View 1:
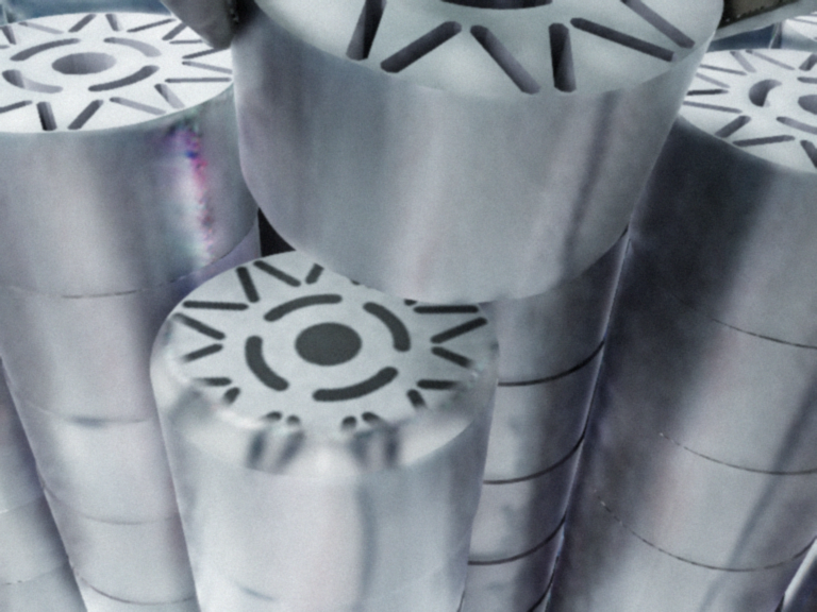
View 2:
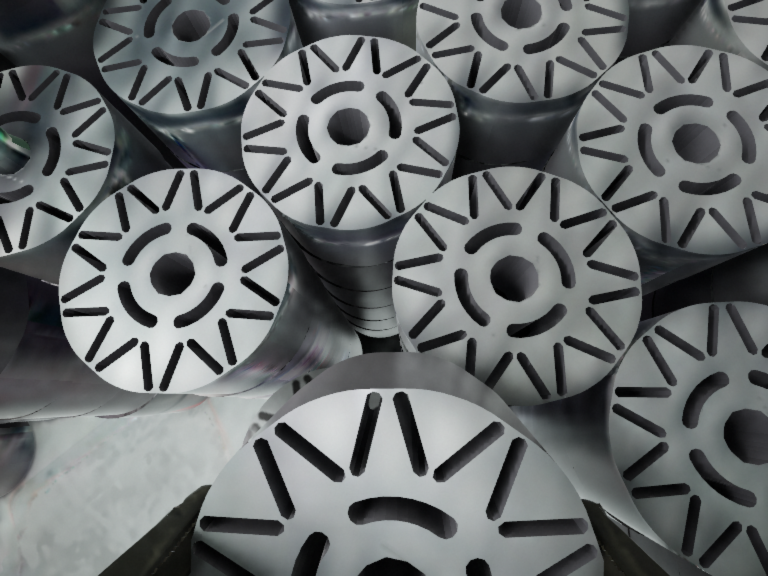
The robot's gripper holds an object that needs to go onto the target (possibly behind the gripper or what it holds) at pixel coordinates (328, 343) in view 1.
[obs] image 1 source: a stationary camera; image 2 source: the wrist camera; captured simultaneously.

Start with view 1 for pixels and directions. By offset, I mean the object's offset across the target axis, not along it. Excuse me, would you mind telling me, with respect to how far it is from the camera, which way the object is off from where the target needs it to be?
Too far from the camera
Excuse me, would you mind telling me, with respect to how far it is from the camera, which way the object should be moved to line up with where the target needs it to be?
Nearer the camera
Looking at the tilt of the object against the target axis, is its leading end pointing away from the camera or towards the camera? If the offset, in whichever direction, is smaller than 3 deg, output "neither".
Away
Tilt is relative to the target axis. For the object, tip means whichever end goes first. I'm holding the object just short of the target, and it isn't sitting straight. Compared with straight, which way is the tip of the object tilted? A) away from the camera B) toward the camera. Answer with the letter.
A
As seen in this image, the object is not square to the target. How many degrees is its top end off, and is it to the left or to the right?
3 degrees, to the right
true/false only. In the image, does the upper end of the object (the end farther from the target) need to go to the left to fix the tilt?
true
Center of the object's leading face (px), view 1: [440, 149]
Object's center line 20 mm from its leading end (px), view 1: [456, 59]
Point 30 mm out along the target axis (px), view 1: [324, 225]
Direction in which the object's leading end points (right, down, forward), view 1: [-0.10, 0.61, 0.78]
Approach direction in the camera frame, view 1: [-0.04, 0.79, 0.61]
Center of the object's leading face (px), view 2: [395, 490]
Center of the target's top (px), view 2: [337, 469]
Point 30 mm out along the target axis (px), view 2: [321, 486]
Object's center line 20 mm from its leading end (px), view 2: [394, 532]
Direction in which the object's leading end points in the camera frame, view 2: [0.05, -0.01, 1.00]
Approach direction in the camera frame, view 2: [0.06, 0.24, 0.97]
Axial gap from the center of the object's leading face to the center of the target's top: 43.6 mm
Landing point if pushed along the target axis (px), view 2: [399, 465]
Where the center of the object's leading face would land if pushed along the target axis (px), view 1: [428, 327]
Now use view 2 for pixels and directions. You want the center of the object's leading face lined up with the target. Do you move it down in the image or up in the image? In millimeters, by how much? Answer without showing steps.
1.9 mm down
